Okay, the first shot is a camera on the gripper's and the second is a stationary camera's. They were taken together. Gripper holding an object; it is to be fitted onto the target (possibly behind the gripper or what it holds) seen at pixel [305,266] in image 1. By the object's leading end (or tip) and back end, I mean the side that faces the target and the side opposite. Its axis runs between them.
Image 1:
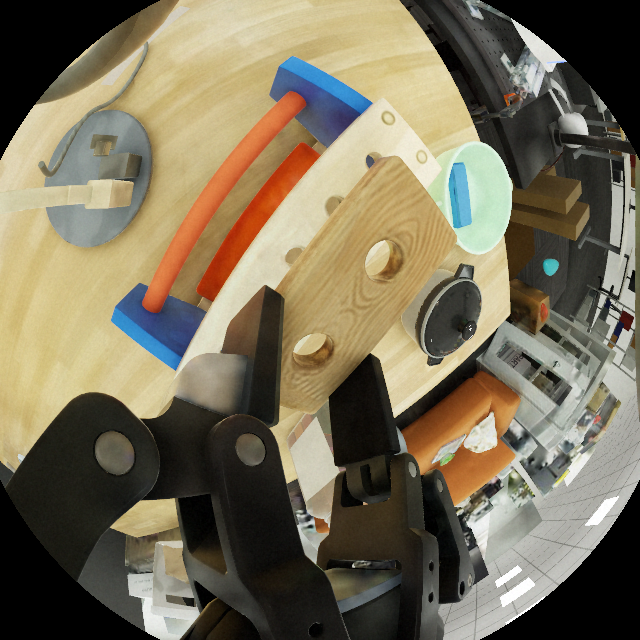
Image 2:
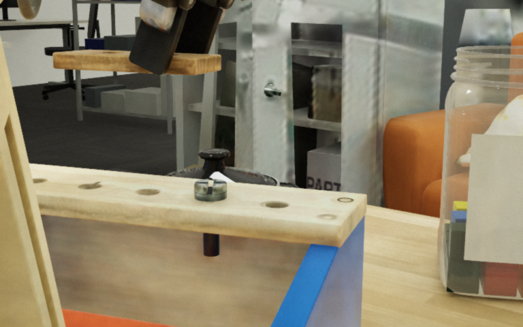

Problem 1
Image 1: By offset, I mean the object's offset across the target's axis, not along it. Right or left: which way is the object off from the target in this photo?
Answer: It's off to the left.
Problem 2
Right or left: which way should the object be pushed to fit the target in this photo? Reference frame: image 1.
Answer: It should be pushed to the right.
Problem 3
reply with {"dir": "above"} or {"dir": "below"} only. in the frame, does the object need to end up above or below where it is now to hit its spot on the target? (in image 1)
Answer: {"dir": "below"}
